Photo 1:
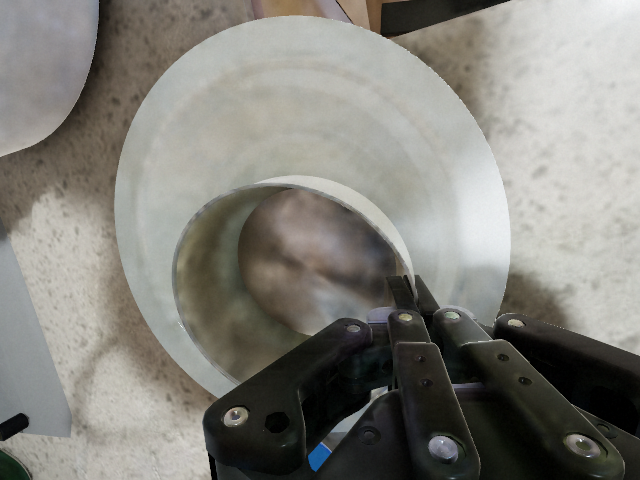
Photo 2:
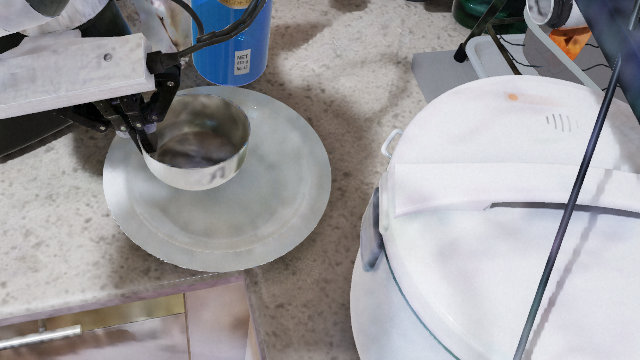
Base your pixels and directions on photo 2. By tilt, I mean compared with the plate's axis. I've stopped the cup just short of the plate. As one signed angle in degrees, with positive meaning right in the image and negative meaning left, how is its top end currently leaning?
-3°
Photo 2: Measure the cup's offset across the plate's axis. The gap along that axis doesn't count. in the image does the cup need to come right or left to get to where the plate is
right
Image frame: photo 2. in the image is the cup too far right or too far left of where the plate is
too far left
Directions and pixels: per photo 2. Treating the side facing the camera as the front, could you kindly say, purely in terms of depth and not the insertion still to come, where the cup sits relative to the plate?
Behind it
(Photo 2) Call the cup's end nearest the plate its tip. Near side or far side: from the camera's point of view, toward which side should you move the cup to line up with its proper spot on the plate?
Near side
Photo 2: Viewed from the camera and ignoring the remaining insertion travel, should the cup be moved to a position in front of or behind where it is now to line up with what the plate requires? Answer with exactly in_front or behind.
in_front
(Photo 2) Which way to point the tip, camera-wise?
Away from the camera.
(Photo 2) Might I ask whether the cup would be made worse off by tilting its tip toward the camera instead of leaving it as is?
Yes
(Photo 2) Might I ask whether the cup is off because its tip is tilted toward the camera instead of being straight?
Yes
